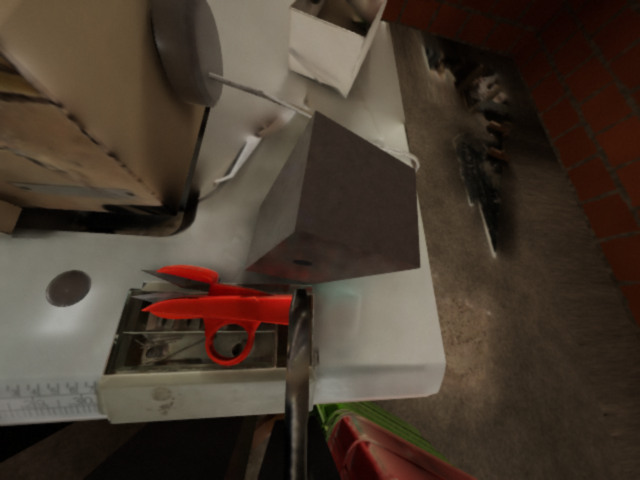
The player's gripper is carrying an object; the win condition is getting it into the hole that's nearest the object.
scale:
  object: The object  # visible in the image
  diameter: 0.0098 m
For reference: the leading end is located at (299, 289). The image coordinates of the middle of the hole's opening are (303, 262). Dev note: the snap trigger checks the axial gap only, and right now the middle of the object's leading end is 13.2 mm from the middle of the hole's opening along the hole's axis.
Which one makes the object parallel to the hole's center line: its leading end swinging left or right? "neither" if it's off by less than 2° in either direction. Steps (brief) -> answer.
Leading end at (299, 289)
50 mm back along its center line: (296, 413)
If it were straight, that would be at (281, 412)
The difference has a component of 15.0 px right
At about 2.43 px/mm, that's 15.0 / 2.43 = 6.2 mm
Its back end leans asin(6.2 / 50) = 7° that way, so its leading end points left
So: right
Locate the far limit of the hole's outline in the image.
(303, 265)
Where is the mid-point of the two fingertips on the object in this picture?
(292, 422)
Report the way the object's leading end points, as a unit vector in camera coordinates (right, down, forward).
[-0.01, -0.94, 0.34]
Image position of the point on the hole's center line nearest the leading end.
(299, 289)
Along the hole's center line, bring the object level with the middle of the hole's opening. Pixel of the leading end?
(303, 263)
